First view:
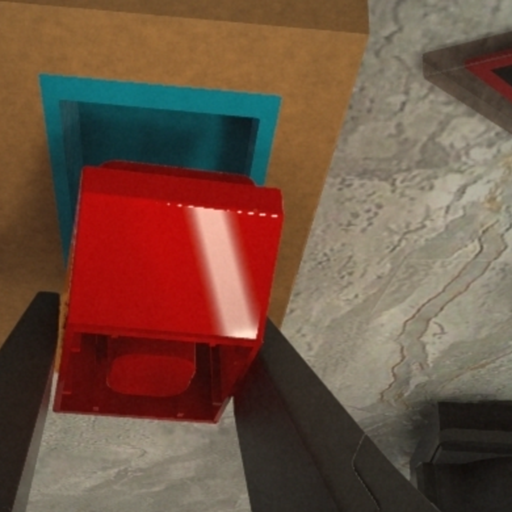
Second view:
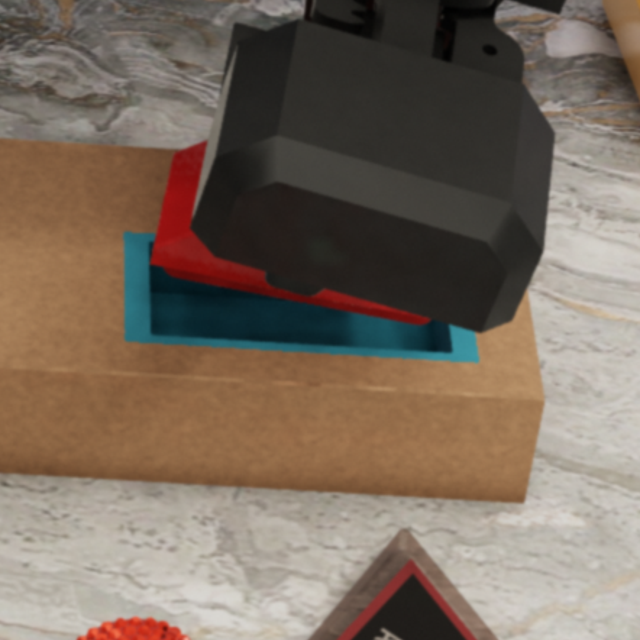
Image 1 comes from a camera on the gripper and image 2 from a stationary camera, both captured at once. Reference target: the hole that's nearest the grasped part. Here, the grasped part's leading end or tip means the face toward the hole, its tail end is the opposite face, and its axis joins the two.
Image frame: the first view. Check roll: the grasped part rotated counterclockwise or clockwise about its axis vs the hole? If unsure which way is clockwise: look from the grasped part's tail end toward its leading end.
Clockwise
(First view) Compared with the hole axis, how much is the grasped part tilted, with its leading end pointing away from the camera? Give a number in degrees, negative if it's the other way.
3
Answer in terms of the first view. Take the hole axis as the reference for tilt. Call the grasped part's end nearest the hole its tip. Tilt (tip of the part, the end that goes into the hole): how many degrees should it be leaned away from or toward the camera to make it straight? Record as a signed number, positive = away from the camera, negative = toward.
-3°
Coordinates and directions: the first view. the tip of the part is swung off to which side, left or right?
left
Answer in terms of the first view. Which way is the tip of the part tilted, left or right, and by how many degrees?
Left, 6 degrees
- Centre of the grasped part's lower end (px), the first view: (150, 266)
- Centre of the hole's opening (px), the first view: (155, 224)
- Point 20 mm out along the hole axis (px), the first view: (144, 312)
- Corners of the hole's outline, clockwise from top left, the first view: (58, 99), (260, 118), (225, 313), (81, 299)
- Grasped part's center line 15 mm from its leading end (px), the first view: (150, 335)
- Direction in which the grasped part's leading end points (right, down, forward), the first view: [-0.01, -0.82, 0.57]
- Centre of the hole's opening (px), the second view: (298, 296)
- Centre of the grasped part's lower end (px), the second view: (302, 261)
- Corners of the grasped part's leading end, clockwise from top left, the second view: (178, 195), (441, 246), (430, 329), (160, 276)
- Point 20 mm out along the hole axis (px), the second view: (309, 223)
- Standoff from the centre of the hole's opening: 9.7 mm
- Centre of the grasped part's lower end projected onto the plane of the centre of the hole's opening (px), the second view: (297, 296)
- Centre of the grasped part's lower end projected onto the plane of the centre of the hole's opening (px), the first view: (156, 225)
